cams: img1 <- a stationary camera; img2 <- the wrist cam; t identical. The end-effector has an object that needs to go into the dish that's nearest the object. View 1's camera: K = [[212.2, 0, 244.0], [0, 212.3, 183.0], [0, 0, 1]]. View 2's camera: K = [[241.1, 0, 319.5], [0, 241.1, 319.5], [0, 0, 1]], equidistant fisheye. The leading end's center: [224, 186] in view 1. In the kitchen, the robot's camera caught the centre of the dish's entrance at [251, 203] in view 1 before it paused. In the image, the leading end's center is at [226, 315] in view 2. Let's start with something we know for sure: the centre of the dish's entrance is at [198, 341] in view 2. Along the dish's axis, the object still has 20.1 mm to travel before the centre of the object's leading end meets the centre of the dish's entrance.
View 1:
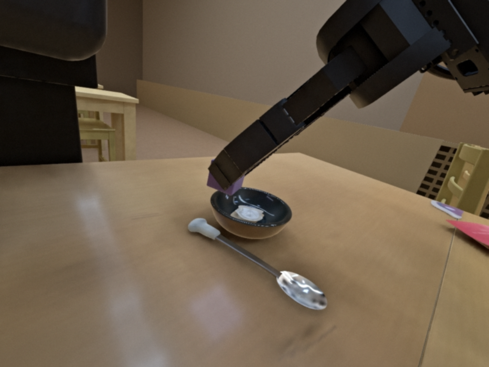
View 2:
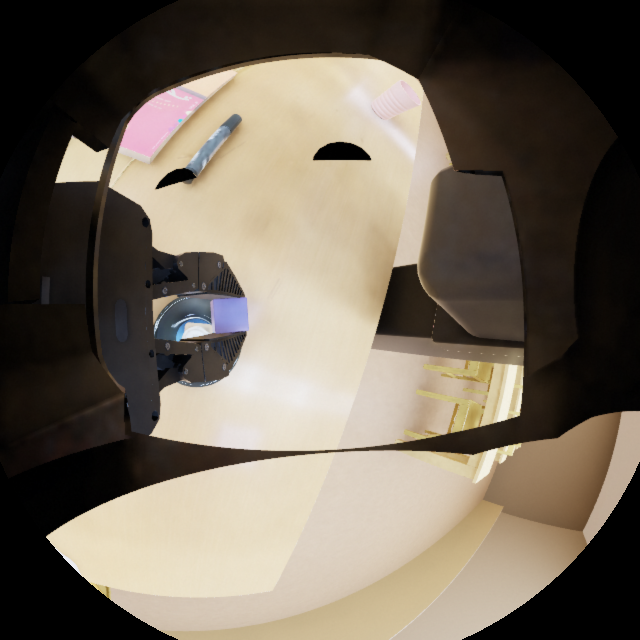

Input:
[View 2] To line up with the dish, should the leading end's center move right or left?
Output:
Left
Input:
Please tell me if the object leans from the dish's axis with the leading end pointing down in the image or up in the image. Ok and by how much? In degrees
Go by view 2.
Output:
0°
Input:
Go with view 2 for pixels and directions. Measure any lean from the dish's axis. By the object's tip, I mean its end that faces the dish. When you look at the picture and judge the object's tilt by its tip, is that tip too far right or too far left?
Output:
The tip is too far right.
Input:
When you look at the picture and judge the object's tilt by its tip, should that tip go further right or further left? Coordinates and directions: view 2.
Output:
The tip should go further left.
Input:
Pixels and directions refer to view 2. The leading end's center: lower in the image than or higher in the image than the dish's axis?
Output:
Higher
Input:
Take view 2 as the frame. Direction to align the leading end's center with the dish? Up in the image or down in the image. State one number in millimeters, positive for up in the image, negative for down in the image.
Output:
-25.2
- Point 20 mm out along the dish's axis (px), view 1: [254, 187]
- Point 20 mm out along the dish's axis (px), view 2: [200, 343]
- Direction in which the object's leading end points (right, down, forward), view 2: [-0.51, -0.01, 0.86]
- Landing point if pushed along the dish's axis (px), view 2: [221, 315]
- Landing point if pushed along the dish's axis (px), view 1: [222, 203]
